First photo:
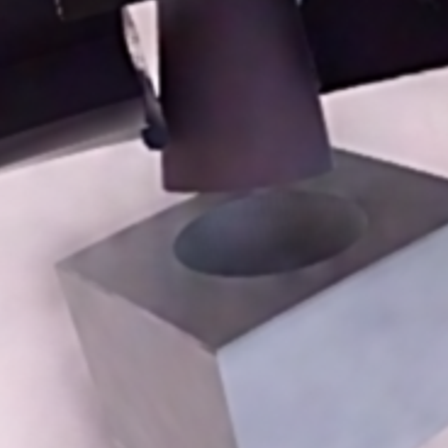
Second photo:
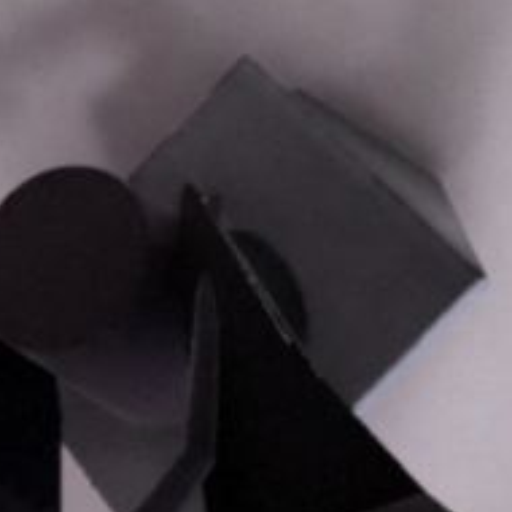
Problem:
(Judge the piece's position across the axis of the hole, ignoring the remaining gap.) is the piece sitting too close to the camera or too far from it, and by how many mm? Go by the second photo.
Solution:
too far from the camera, 2.1 mm
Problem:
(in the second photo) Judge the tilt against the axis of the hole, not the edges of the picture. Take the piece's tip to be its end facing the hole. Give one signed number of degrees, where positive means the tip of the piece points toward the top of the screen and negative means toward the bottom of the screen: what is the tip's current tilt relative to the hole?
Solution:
-12
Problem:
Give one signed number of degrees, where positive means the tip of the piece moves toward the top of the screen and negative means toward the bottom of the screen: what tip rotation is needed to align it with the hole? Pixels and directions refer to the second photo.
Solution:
12
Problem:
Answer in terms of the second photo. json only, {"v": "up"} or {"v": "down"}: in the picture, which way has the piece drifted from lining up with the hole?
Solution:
{"v": "up"}
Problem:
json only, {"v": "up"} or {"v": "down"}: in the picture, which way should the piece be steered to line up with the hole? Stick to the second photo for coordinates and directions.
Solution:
{"v": "down"}
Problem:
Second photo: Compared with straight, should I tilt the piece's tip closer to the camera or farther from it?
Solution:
Closer to the camera.
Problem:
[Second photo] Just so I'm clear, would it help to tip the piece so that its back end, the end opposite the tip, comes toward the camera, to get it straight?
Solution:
No
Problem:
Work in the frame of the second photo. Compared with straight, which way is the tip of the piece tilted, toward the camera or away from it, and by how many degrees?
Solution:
Away from the camera, 2°
